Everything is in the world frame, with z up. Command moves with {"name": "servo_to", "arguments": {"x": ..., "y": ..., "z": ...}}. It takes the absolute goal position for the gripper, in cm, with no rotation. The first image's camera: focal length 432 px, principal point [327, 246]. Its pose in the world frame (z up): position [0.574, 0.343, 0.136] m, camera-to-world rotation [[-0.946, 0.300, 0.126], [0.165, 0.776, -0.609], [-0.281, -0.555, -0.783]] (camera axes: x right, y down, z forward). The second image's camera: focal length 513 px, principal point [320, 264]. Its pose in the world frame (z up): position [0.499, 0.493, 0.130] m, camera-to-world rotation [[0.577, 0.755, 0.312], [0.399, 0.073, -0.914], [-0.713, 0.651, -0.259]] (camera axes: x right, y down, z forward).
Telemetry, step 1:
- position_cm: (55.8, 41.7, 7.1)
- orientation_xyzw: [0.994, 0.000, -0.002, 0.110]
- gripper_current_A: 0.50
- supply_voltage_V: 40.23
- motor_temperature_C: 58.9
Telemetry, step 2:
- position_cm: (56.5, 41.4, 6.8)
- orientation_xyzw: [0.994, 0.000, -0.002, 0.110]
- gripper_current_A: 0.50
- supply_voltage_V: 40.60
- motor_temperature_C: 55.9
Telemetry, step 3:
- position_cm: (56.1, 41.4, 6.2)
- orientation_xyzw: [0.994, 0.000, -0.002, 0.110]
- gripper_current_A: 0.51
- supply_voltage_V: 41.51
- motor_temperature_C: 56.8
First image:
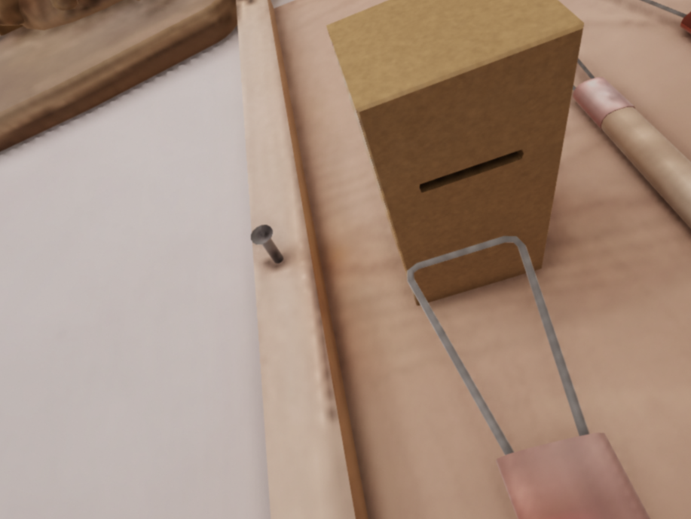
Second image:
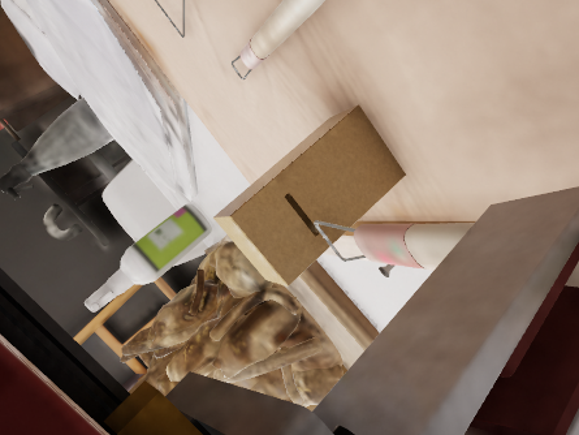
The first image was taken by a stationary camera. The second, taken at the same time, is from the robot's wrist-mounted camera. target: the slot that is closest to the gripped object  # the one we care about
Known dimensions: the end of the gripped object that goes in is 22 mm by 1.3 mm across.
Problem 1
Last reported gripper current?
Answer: 0.51 A

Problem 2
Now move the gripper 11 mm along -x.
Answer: {"name": "servo_to", "arguments": {"x": 55.0, "y": 41.4, "z": 6.2}}
